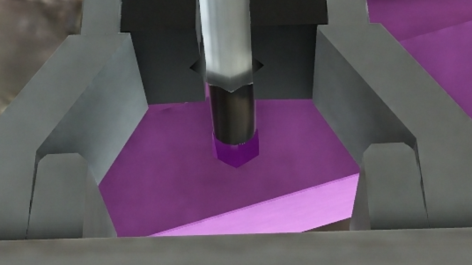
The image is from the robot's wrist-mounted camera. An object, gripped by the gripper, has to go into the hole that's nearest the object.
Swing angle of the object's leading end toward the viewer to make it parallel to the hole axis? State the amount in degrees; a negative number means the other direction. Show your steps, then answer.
Leading end at x=234, y=134
20 mm back along its center line: x=228, y=35
If it were straight, that would be at x=229, y=87
The difference has a component of 57.6 px away from the viewer
At about 6.42 px/mm, that's 57.6 / 6.42 = 9.0 mm
Its rear end leans asin(9.0 / 20) = 27° that way, so its leading end points toward the viewer
Answer: -27
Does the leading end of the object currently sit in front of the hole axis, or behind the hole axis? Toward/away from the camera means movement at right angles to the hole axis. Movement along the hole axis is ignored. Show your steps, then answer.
Leading end at x=234, y=134, hole at x=235, y=142
Gap along the axis ≈ 26.6 mm
Pushed straight in, it lands at x=240, y=181
Its miss has a component of 38.7 px toward the viewer
Scale that way ≈ 5.06 px/mm
Offset = 38.7 / 5.06 = 7.6 mm
Answer: In front
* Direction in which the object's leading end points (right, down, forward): [0.06, 0.78, 0.62]
